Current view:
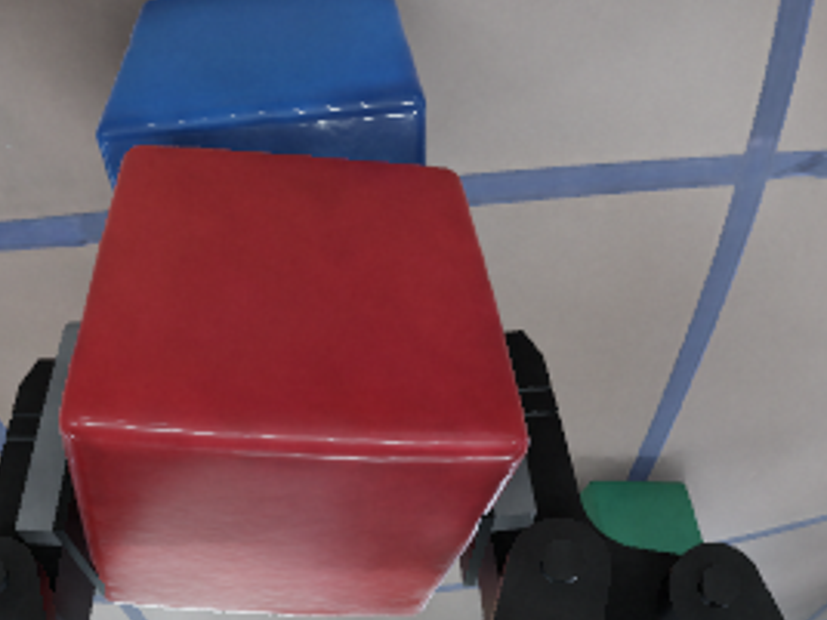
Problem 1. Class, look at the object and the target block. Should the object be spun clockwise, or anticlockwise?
anticlockwise
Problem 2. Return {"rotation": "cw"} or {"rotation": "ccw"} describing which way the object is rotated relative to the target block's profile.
{"rotation": "cw"}
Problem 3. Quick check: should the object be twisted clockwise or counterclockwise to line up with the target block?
counterclockwise
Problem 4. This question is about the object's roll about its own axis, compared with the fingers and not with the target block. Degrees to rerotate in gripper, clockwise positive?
-11°
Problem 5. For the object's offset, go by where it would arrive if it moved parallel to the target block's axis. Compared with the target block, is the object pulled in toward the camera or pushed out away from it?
Pushed out
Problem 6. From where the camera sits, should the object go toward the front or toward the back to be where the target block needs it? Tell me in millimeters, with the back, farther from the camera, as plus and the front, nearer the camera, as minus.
-4.1 mm
